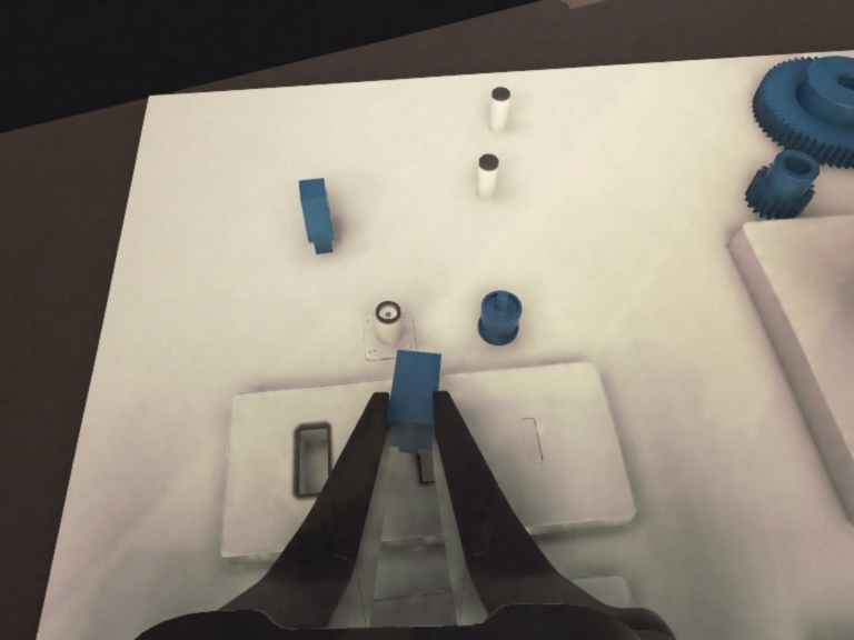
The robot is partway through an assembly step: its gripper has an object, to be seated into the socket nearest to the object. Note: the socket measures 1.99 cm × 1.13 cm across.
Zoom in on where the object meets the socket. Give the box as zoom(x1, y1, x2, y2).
zoom(350, 390, 490, 530)
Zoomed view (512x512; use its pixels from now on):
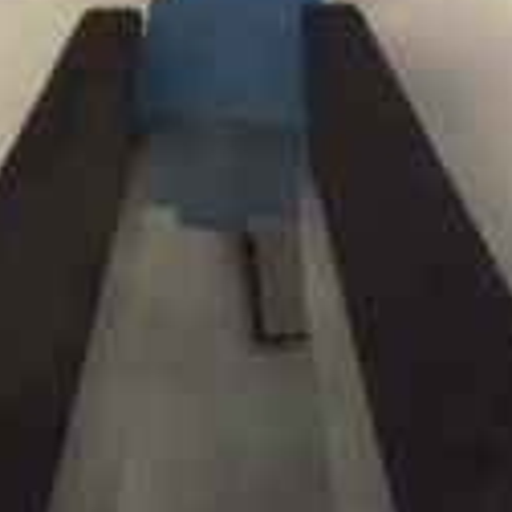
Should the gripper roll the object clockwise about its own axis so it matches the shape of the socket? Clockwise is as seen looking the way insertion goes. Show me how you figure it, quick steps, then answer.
Across its bottom, its midline runs from [189, 130] to [287, 139]
Matched to the socket, that would run from [189, 139] to [287, 130]
So it's rolled about 12° clockwise
Answer: no
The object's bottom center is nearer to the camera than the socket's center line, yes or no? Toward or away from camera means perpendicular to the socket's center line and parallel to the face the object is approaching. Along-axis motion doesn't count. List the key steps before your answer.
Bottom at [238, 135], socket at [321, 209]
Gap along the axis ≈ 4.3 mm
Pushed straight in, it lands at [239, 155]
Its miss has a component of 54.6 px further from the camera
Scale that way ≈ 11.54 px/mm
Offset = 54.6 / 11.54 = 4.7 mm
Answer: no
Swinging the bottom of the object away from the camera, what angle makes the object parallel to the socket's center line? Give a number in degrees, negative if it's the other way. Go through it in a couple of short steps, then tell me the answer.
If it were straight, the object would be seen about 23° from end-on
It's seen about 24° from end-on
Its rear end leans 24 - 23 = 1° further from the camera, so its bottom points nearer to the camera
Answer: 1
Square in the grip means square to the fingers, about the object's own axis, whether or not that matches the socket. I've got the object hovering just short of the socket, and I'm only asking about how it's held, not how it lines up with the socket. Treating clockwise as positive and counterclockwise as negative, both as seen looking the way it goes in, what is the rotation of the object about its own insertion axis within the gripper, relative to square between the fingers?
7°
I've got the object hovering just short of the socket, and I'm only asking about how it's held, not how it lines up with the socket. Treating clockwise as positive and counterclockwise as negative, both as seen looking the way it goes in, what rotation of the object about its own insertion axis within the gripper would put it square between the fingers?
-7°
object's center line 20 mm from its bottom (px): [236, 23]
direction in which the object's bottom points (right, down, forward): [-0.01, 0.55, 0.83]
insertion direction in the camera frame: [0.00, 0.53, 0.85]
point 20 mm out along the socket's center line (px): [324, 112]
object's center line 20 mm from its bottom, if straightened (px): [233, 29]
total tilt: 1°
